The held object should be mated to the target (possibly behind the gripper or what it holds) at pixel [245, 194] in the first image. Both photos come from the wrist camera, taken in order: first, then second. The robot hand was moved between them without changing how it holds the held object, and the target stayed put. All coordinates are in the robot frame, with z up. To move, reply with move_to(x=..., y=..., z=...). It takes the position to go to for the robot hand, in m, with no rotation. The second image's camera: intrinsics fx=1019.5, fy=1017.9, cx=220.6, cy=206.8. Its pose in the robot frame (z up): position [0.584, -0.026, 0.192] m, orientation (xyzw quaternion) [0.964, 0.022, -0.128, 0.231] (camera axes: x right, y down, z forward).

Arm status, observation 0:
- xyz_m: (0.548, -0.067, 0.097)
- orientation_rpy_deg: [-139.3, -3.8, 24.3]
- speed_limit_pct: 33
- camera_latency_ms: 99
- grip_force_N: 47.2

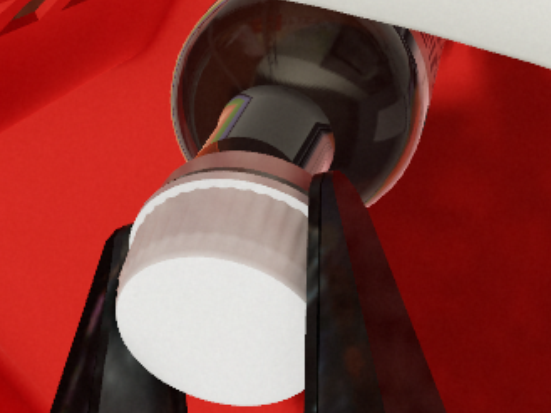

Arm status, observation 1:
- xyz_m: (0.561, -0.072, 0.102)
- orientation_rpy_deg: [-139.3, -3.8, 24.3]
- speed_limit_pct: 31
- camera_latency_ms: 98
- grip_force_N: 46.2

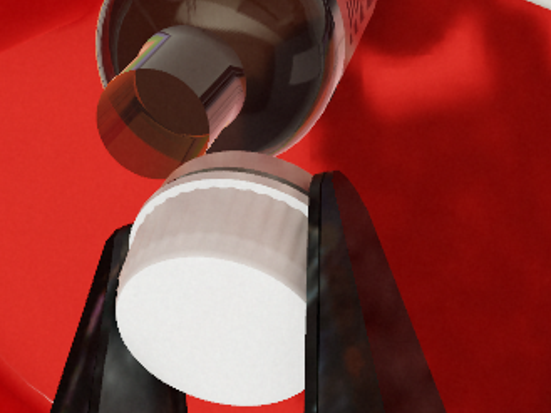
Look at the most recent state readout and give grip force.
46.2 N
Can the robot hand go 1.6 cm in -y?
move_to(x=0.561, y=-0.088, z=0.102)
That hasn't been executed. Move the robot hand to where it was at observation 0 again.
move_to(x=0.548, y=-0.067, z=0.097)
